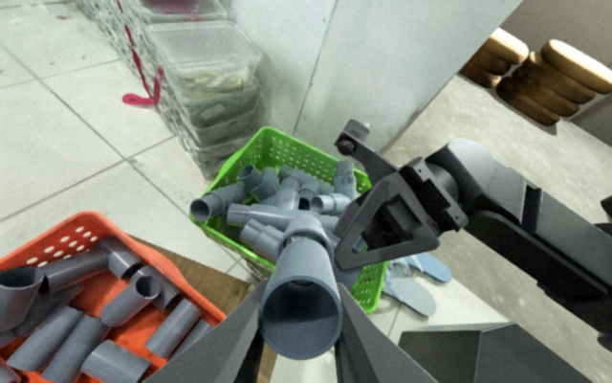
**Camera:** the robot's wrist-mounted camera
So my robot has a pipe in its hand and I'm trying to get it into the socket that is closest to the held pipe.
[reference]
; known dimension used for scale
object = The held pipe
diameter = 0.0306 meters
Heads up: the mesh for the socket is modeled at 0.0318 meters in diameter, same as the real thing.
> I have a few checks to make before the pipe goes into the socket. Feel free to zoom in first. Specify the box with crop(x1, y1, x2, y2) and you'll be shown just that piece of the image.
crop(220, 210, 370, 360)
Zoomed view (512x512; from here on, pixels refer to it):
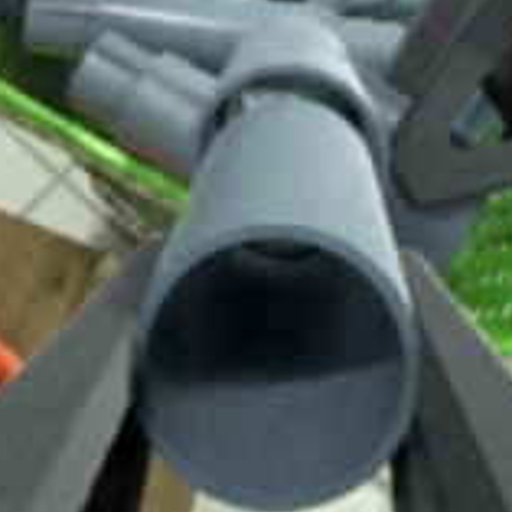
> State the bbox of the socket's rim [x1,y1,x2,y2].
[199, 76, 375, 252]
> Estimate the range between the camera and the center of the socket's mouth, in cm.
14.8 cm
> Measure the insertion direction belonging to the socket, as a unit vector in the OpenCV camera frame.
[0.00, 0.01, 1.00]
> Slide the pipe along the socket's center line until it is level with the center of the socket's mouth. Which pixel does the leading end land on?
(288, 172)
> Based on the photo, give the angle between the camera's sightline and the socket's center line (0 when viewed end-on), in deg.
16°
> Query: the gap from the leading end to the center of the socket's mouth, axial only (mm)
7.1 mm
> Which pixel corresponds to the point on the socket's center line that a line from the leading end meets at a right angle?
(287, 175)
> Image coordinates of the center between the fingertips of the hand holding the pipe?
(278, 279)
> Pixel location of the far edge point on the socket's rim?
(285, 253)
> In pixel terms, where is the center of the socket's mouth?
(287, 164)
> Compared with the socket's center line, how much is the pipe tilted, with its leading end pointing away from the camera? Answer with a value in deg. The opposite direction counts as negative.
-1
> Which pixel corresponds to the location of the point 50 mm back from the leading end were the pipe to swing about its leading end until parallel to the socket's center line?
(283, 325)
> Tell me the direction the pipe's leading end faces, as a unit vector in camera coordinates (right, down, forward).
[0.02, -0.01, 1.00]
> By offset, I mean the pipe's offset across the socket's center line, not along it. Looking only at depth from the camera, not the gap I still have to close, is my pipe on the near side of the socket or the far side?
It's on the far side.
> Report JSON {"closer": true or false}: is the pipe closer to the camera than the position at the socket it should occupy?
{"closer": false}
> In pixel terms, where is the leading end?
(287, 184)
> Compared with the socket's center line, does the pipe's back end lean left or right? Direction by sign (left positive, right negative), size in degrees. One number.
1
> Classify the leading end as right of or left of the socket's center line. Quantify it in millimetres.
right, 0.1 mm
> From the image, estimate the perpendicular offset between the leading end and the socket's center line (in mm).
1.5 mm
